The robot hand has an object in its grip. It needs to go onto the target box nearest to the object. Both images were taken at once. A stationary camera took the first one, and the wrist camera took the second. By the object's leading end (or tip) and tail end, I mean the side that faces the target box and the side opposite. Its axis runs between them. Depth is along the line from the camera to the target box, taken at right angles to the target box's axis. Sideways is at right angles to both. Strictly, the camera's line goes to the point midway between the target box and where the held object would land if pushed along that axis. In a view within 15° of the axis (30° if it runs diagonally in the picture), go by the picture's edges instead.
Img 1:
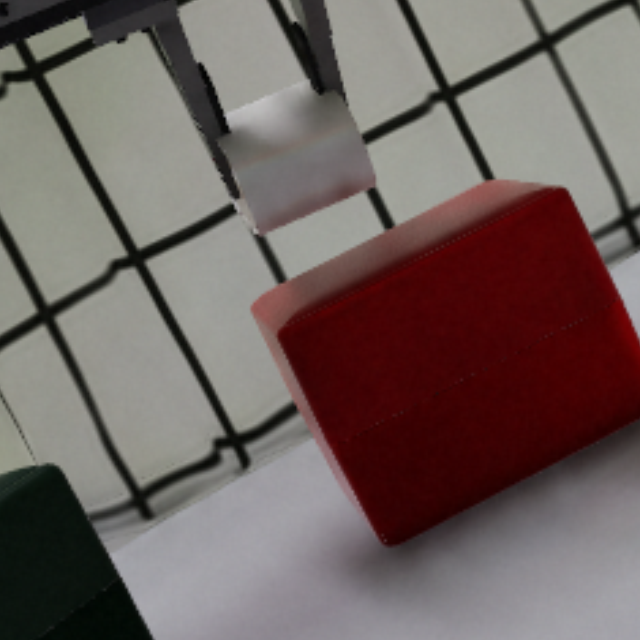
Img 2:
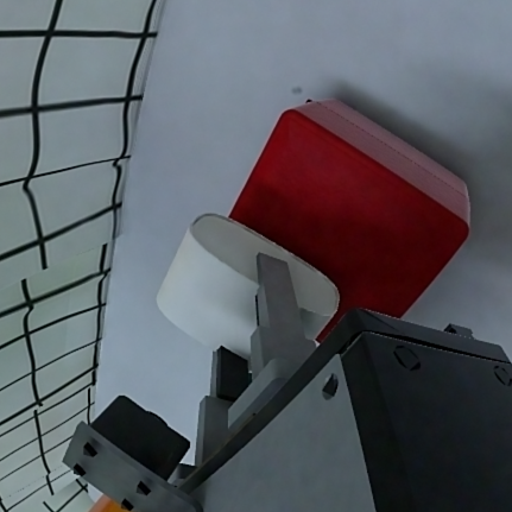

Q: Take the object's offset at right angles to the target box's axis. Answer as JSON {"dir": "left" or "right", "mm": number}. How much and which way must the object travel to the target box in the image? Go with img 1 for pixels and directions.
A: {"dir": "right", "mm": 21}

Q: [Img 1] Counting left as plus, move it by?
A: -21 mm

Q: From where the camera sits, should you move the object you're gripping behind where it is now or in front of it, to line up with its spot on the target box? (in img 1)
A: In front

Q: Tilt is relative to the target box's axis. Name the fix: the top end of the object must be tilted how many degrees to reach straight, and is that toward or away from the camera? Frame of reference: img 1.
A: 9.1 degrees away from the camera

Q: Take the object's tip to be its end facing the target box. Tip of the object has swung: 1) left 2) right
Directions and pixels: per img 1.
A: 1

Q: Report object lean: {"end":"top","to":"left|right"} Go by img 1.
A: {"end":"top","to":"right"}

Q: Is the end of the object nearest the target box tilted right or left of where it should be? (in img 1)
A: left
